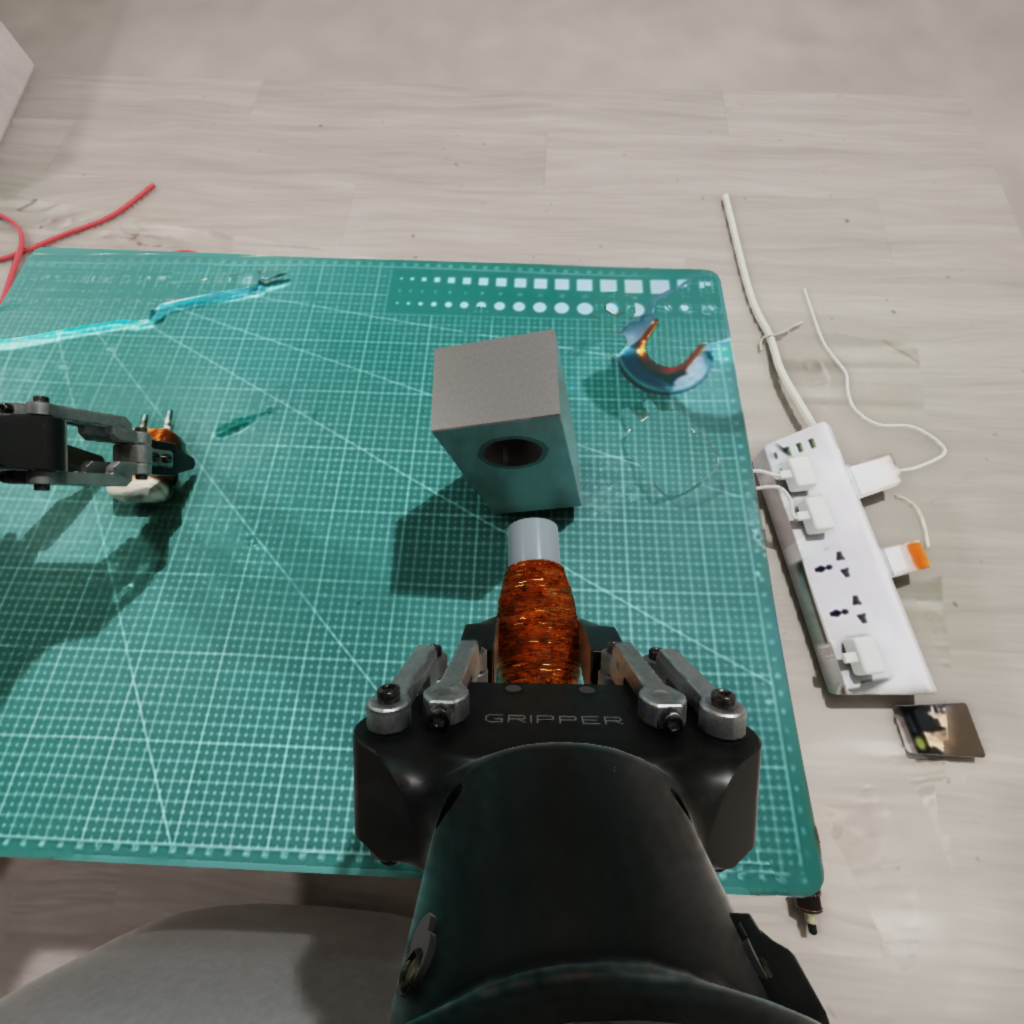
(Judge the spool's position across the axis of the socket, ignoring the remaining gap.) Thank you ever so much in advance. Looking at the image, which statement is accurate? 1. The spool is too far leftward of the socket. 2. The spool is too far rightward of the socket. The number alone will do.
2

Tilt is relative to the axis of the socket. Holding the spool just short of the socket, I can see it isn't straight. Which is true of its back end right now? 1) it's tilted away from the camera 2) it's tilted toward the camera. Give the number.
2

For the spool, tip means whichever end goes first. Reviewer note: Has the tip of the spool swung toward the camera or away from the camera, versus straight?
The tip has swung 9° away from the camera.

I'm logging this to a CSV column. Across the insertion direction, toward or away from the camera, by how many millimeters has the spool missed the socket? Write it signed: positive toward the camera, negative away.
-9.6

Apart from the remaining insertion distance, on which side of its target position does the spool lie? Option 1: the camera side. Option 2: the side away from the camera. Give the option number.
2
